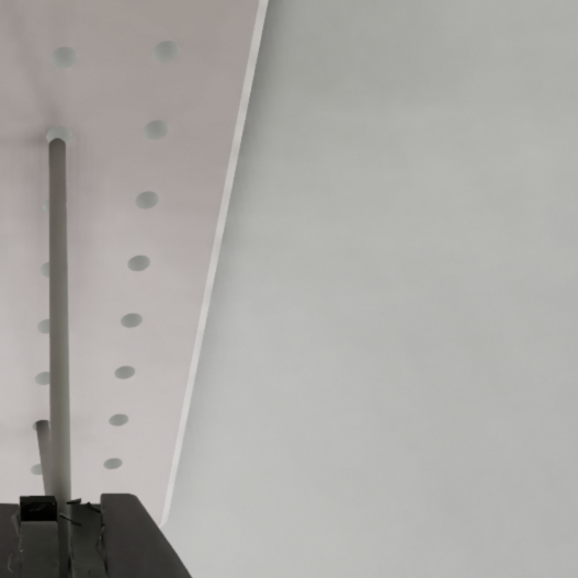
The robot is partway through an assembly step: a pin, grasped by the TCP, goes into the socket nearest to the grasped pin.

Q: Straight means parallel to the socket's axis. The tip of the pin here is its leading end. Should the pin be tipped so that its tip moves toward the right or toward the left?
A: Its tip should move toward the left.
